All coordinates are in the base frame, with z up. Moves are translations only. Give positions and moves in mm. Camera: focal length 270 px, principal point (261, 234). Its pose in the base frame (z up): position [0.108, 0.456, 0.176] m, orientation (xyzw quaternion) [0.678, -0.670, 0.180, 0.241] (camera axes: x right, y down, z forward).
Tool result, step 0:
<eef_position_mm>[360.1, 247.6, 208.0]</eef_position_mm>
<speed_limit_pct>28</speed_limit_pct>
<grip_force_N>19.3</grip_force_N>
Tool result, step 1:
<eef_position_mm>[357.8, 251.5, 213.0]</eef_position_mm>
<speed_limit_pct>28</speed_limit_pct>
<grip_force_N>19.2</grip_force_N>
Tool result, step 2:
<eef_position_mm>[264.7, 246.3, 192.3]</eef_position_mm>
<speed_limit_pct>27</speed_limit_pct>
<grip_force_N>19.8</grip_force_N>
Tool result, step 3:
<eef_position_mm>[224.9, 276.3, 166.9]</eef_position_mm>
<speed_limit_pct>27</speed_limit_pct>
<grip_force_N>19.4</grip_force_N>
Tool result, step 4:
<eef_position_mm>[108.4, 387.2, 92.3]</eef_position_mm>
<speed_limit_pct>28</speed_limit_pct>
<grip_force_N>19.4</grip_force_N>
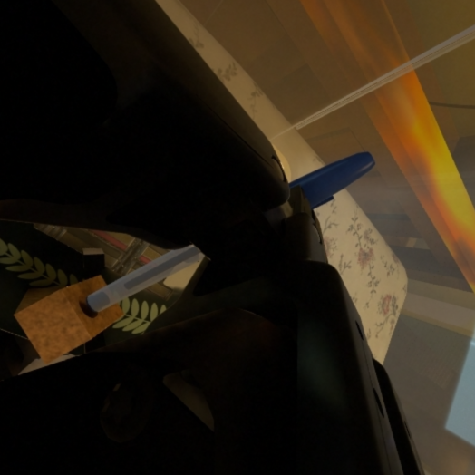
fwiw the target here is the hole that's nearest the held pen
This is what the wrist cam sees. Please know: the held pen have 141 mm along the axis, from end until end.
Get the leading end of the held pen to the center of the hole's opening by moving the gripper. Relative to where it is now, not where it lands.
[-1.5, 1.2, -3.3]
